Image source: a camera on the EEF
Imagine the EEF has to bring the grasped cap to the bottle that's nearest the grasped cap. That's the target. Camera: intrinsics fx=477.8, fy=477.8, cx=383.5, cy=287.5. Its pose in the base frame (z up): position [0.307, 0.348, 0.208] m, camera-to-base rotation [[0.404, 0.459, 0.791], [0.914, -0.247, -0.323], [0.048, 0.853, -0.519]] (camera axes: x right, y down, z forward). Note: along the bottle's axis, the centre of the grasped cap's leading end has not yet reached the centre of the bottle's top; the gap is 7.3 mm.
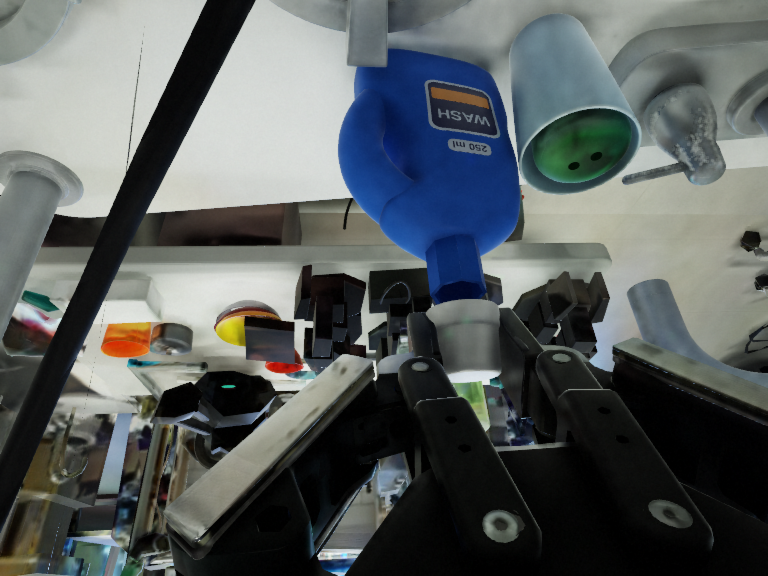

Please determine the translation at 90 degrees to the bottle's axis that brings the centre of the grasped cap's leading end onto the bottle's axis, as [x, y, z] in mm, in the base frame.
[0.1, -0.1, 0.0]
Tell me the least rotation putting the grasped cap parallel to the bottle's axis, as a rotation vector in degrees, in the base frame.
[-4, -9, 0]
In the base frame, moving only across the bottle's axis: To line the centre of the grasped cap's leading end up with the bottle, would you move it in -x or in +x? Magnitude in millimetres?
0 mm
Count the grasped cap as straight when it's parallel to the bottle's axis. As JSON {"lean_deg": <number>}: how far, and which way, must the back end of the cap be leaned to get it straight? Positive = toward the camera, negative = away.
{"lean_deg": 9.3}
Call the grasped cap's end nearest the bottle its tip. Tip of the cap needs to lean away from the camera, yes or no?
Yes
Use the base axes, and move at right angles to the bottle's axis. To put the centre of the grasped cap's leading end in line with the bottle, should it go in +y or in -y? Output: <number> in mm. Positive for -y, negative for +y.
0
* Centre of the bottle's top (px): [458, 293]
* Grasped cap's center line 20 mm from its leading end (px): [468, 368]
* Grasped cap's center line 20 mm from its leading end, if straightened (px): [469, 365]
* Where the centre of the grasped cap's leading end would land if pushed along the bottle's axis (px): [458, 293]
